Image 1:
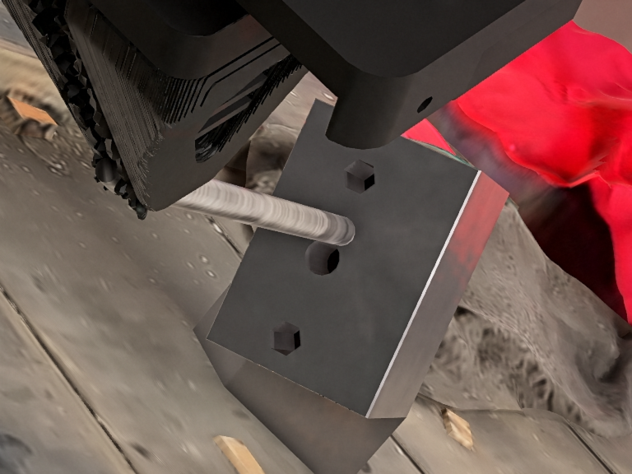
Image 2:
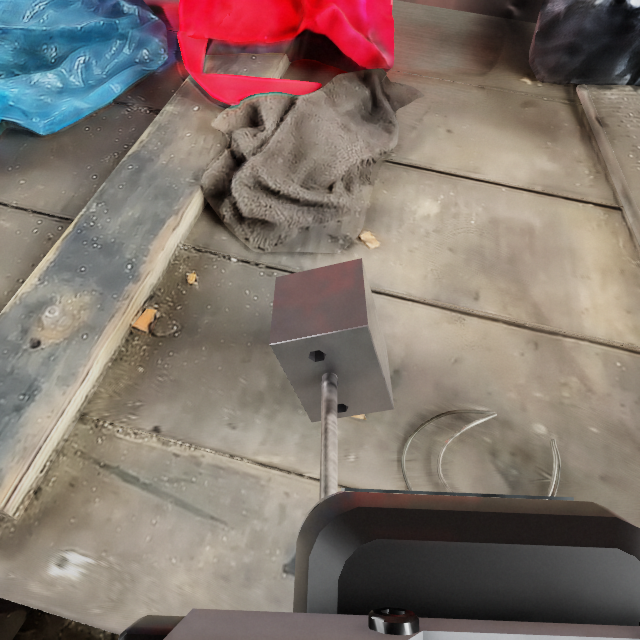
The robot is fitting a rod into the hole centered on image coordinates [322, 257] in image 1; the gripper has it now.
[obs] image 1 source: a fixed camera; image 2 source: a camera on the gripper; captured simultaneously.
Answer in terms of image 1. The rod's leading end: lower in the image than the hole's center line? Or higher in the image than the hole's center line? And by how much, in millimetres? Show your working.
Leading end at [340, 231], hole at [322, 257]
Gap along the axis ≈ 2.1 mm
Pushed straight in, it lands at [343, 232]
Its miss has a component of 24.9 px up in the image
Scale that way ≈ 4.34 px/mm
Offset = 24.9 / 4.34 = 5.7 mm
Answer: higher, 5.7 mm

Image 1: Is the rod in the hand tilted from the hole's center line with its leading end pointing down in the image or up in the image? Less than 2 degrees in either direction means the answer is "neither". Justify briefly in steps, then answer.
Leading end at [340, 231]
50 mm back along its center line: [270, 212]
If it were straight, that would be at [281, 207]
The difference has a component of 5.2 px down in the image
At about 4.95 px/mm, that's 5.2 / 4.95 = 1.1 mm
Its rear end leans asin(1.1 / 50) = 1° that way, so its leading end points up in the image
Answer: neither

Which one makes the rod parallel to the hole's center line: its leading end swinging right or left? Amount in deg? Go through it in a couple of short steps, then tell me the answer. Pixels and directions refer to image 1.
Leading end at [340, 231]
50 mm back along its center line: [270, 212]
If it were straight, that would be at [281, 207]
The difference has a component of 11.2 px left
At about 4.79 px/mm, that's 11.2 / 4.79 = 2.3 mm
Its rear end leans asin(2.3 / 50) = 3° that way, so its leading end points right
Answer: left, 3 degrees
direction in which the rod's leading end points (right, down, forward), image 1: [0.30, 0.07, 0.95]
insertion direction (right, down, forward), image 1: [0.25, 0.09, 0.96]
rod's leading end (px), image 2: [329, 377]
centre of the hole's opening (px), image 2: [329, 383]
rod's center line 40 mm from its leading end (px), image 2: [328, 460]
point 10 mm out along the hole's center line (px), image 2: [329, 401]
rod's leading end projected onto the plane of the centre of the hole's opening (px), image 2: [329, 373]

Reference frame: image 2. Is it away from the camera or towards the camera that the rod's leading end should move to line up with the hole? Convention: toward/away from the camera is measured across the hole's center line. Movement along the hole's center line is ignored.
away

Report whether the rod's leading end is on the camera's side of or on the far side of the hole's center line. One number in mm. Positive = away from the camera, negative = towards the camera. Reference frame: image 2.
-7.6

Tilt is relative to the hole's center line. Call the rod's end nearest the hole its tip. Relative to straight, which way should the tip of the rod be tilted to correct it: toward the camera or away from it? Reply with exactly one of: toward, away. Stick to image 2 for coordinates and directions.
away

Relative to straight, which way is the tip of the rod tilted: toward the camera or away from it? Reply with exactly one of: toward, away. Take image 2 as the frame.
toward
